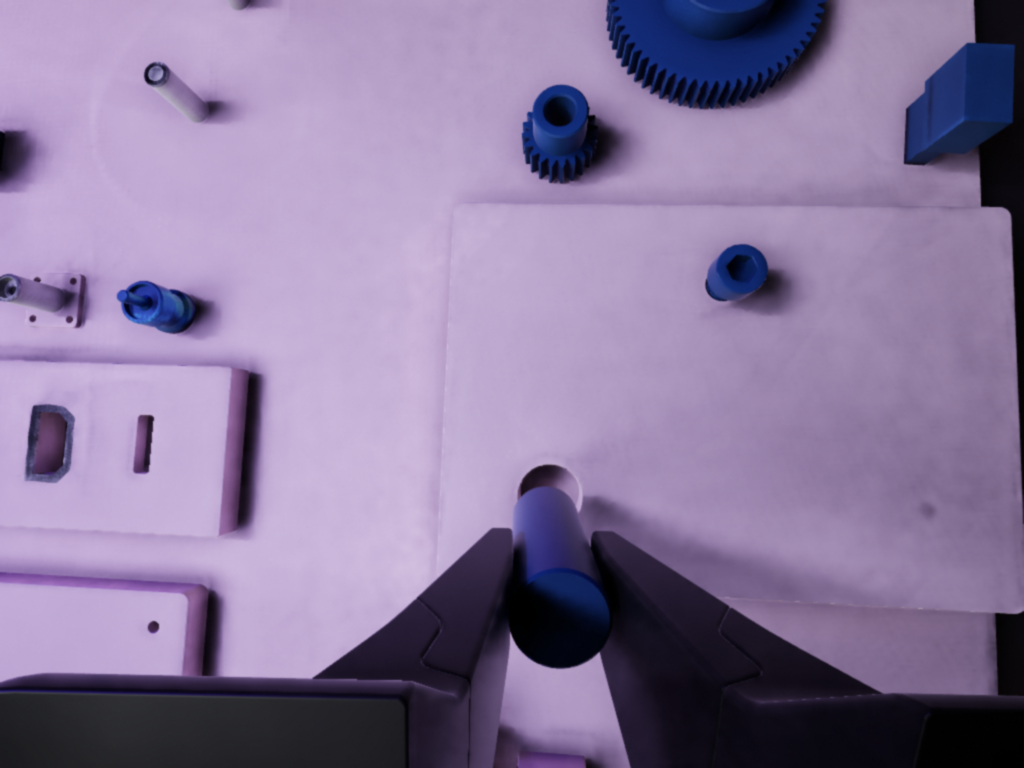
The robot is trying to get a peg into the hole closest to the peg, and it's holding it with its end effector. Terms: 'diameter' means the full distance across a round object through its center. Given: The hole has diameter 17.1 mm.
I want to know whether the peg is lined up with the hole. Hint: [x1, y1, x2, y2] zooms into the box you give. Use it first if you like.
[450, 430, 670, 650]
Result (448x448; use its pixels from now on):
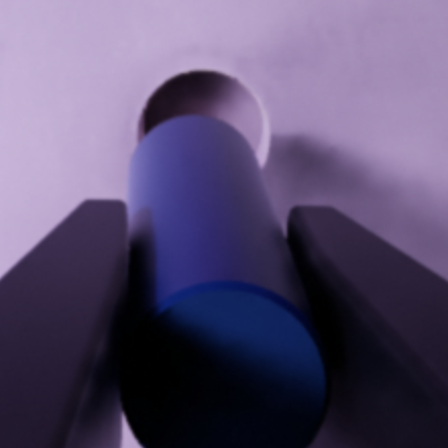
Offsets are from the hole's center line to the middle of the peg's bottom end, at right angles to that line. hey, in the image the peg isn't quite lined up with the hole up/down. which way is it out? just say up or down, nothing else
down
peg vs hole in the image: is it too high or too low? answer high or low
low
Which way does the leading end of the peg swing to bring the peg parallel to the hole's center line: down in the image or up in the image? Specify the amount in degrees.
Down, 8.6°
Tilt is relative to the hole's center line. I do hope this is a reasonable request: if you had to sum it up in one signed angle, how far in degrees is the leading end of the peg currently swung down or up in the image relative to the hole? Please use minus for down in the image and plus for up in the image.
+8.6°
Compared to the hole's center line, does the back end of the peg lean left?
No
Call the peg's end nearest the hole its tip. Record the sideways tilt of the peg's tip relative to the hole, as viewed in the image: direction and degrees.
Left, 2.9°
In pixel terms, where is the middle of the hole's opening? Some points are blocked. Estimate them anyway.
(203, 136)
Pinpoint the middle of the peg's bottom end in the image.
(193, 178)
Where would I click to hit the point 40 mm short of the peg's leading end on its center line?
(216, 330)
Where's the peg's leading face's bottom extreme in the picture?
(193, 244)
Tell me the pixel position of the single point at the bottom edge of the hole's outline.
(203, 202)
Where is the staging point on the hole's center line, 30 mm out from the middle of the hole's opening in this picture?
(204, 171)
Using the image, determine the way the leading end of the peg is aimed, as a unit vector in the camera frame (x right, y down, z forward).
[0.01, -0.07, 1.00]
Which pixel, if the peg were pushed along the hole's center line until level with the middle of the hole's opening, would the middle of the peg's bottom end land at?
(194, 161)
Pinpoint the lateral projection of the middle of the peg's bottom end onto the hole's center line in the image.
(204, 150)
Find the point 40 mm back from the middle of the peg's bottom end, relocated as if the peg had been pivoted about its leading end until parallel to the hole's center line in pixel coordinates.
(191, 257)
